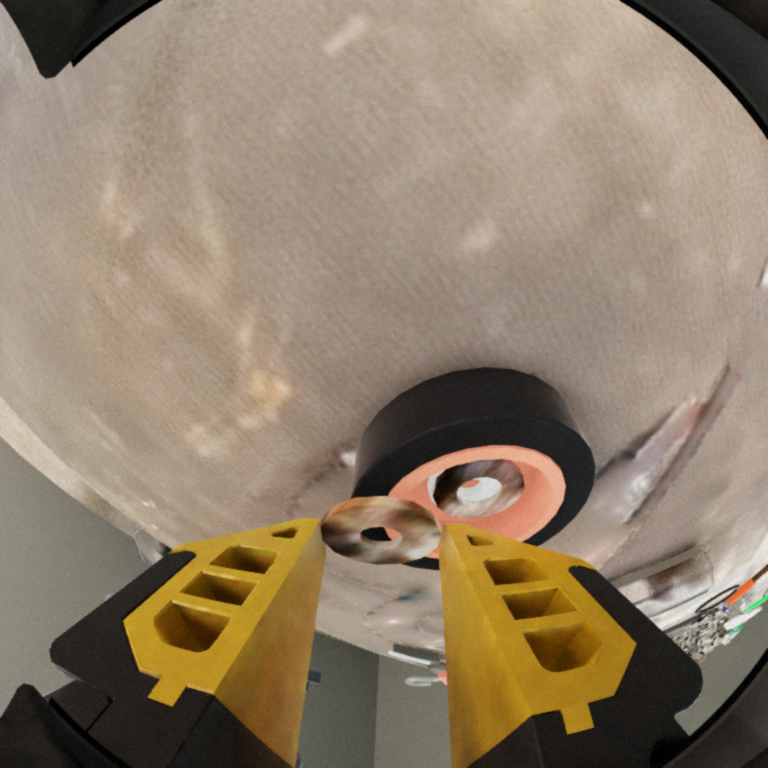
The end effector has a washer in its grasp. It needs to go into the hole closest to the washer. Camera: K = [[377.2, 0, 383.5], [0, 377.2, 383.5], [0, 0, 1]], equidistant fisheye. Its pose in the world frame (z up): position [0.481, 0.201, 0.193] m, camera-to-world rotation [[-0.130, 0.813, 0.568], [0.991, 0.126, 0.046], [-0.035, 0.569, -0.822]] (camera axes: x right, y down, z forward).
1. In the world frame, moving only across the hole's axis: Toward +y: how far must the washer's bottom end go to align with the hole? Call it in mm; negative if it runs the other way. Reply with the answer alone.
25.8
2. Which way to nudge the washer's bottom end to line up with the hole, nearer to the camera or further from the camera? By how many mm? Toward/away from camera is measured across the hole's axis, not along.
6.8 mm further
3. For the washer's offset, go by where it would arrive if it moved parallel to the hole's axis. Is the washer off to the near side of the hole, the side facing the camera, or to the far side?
near
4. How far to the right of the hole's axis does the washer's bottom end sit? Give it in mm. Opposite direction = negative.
-24.9
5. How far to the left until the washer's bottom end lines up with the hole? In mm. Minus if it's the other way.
-24.9
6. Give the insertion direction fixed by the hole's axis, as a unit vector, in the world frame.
[0.00, 0.00, -1.00]
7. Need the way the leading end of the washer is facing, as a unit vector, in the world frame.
[-0.02, -0.01, -1.00]
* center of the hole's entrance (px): [474, 514]
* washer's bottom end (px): [380, 530]
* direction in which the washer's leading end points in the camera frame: [0.03, -0.58, 0.81]
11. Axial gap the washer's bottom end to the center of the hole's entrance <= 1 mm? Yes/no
no
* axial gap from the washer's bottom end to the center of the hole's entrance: 7.8 mm
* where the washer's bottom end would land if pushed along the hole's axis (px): [382, 506]
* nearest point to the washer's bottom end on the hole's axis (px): [478, 538]
